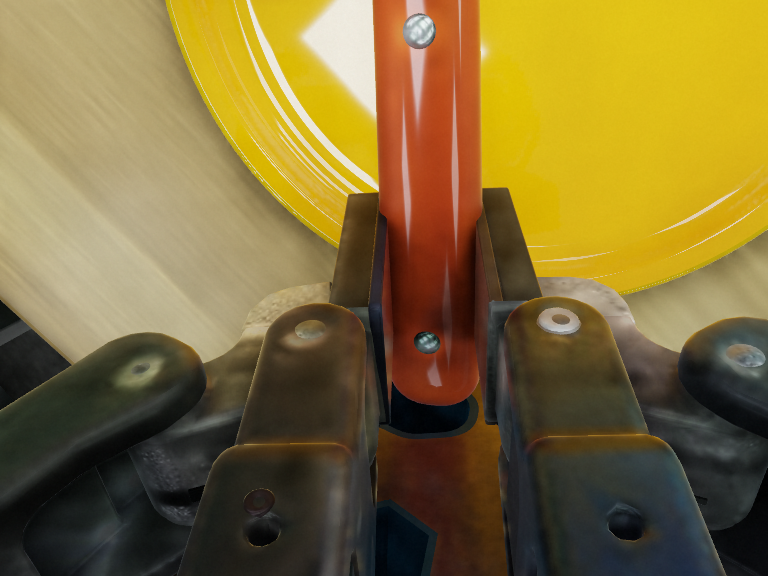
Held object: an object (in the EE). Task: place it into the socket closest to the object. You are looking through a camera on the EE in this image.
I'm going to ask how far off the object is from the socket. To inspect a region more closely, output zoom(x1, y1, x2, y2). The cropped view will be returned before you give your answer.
zoom(250, 100, 670, 520)
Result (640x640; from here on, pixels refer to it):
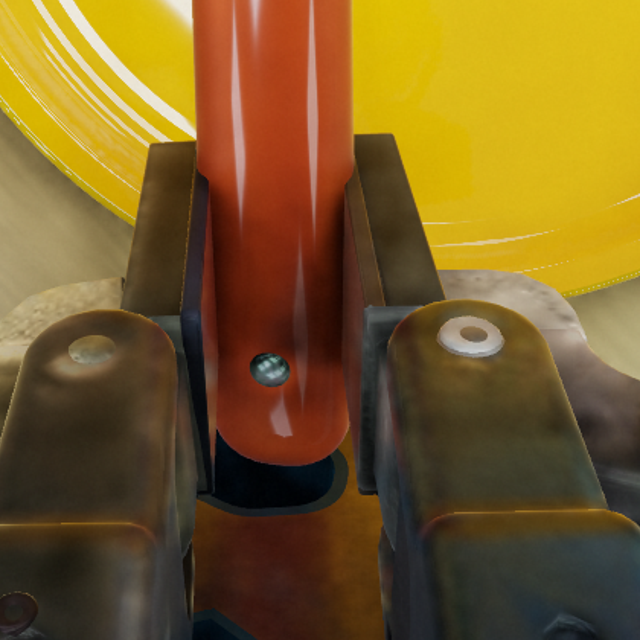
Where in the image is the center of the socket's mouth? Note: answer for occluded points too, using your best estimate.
(255, 464)
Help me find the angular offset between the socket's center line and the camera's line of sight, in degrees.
51°
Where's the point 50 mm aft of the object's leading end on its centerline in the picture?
(270, 62)
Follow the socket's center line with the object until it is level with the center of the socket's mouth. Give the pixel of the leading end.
(282, 465)
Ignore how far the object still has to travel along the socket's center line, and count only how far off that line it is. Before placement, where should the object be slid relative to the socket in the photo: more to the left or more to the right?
It should be slid more to the left.
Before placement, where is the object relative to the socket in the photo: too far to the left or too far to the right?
It's too far to the right.
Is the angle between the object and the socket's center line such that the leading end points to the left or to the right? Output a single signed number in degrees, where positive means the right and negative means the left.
4
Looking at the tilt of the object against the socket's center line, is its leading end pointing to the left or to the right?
right
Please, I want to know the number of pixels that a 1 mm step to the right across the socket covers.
7.9
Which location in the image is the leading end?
(282, 454)
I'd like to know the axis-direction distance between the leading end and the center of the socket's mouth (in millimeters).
1.7 mm
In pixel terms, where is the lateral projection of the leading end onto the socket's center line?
(256, 453)
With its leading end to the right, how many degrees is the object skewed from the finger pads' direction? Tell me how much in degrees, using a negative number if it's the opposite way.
1
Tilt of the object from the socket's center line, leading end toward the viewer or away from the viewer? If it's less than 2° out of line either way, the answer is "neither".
neither
